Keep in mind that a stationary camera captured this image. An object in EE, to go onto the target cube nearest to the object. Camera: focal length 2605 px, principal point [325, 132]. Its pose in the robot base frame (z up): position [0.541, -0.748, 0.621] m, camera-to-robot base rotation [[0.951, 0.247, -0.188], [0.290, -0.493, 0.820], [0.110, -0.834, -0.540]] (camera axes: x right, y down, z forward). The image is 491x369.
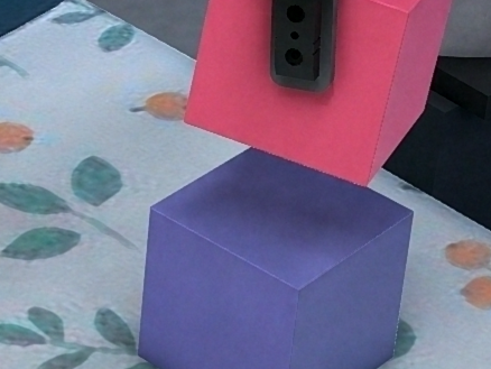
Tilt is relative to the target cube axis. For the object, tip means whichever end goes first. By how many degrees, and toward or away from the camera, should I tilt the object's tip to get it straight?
5 degrees, away from the camera.
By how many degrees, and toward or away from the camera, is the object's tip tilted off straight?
5 degrees, toward the camera.
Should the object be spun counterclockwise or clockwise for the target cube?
Clockwise
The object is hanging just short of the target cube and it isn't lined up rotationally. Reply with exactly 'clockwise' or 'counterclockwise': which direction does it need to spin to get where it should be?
clockwise
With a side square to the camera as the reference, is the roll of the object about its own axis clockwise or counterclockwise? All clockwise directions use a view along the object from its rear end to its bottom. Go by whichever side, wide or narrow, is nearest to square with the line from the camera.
clockwise
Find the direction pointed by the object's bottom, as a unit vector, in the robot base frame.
[-0.07, -0.10, -0.99]
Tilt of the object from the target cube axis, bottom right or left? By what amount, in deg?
left, 5°
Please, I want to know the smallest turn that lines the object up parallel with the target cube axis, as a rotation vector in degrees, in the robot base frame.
[6, -4, 0]
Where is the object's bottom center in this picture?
[306, 116]
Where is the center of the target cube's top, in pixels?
[283, 208]
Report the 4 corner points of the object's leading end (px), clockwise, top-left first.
[250, 50], [423, 111], [366, 188], [182, 122]
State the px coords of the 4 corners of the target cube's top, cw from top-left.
[148, 206], [268, 133], [416, 210], [298, 290]
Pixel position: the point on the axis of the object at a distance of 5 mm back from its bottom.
[308, 105]
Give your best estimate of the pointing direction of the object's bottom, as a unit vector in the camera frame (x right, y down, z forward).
[-0.20, 0.86, 0.47]
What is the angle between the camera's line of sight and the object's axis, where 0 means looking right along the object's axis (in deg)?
62°
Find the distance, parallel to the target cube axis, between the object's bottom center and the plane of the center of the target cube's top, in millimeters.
41 mm
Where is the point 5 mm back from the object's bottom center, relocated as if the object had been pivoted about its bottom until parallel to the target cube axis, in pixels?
[307, 105]
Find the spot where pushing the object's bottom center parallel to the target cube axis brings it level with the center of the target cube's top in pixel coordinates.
[294, 209]
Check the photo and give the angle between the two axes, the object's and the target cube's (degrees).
7°
